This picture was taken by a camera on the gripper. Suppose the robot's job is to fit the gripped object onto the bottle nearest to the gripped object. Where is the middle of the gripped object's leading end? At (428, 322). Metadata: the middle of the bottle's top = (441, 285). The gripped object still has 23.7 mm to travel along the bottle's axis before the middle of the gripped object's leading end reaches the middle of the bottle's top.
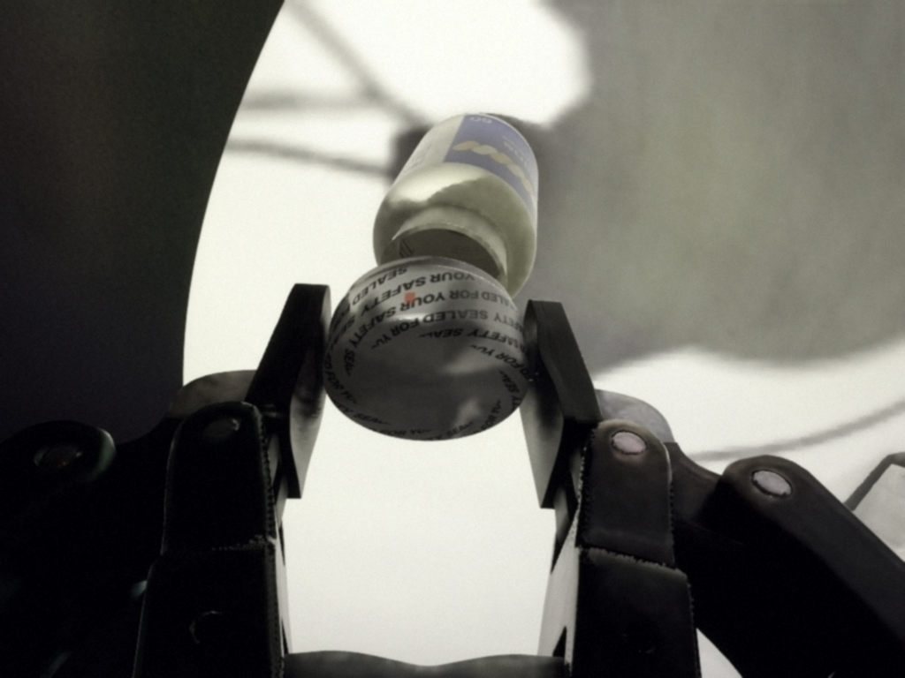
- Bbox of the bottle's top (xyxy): [376, 224, 507, 339]
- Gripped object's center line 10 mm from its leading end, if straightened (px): (420, 349)
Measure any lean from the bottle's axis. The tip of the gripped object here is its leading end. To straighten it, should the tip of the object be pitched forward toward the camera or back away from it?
The tip should be pitched back away from the camera.
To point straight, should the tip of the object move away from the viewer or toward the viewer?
away
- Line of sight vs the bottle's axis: 30°
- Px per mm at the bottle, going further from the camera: 3.5
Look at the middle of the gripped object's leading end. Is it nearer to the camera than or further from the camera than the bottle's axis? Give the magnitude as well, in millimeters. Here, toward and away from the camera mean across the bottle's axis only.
4.1 mm nearer
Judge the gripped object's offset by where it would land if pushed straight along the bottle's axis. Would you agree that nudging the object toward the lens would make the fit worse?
Yes
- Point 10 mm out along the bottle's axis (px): (435, 305)
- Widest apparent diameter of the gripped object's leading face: 176 px
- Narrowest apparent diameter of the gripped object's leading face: 121 px
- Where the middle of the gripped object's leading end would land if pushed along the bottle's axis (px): (443, 270)
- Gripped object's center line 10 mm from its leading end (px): (427, 358)
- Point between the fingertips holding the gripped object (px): (428, 325)
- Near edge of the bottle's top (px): (458, 226)
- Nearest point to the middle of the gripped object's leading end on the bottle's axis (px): (425, 338)
